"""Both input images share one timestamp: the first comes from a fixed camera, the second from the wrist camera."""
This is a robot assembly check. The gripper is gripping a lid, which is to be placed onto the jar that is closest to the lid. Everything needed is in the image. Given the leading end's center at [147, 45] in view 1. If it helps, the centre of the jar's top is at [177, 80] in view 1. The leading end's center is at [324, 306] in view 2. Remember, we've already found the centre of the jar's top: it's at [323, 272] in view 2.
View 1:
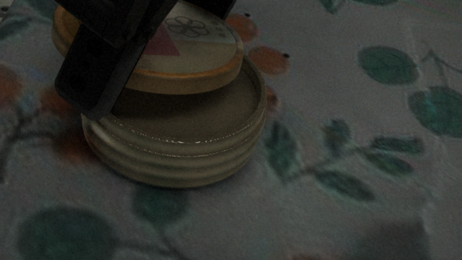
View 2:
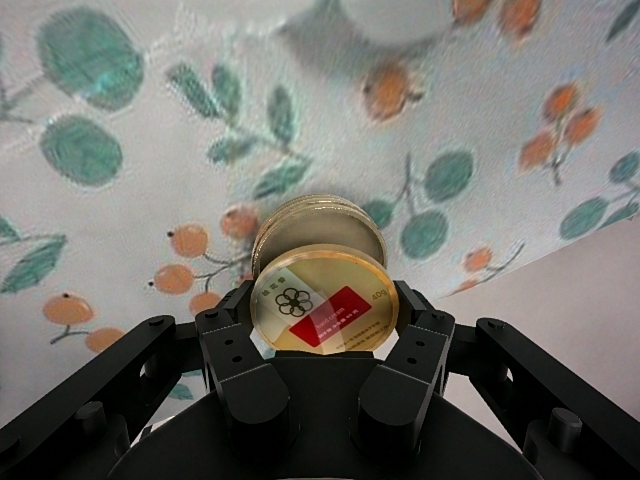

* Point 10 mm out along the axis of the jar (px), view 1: [180, 59]
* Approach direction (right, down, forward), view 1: [-0.16, 0.73, 0.66]
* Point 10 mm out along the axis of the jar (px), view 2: [327, 283]
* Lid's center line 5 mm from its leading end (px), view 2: [324, 312]
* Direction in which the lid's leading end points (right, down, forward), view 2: [0.01, -0.47, 0.88]
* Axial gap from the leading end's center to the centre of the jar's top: 8 mm
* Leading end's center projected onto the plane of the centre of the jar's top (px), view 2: [321, 295]
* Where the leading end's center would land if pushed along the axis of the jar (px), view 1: [145, 62]
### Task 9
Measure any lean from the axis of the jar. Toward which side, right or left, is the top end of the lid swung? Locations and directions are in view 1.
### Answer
right
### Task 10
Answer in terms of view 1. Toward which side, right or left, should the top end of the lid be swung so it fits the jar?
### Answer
left
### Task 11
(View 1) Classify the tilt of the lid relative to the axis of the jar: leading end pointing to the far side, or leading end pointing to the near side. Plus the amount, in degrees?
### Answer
10.9 degrees to the near side
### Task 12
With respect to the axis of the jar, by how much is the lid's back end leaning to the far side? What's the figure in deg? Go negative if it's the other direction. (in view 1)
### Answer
10.9
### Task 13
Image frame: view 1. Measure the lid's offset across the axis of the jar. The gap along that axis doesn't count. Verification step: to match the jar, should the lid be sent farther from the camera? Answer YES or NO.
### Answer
NO
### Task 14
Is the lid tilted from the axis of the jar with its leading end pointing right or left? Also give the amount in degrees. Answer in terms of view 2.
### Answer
11.3 degrees right
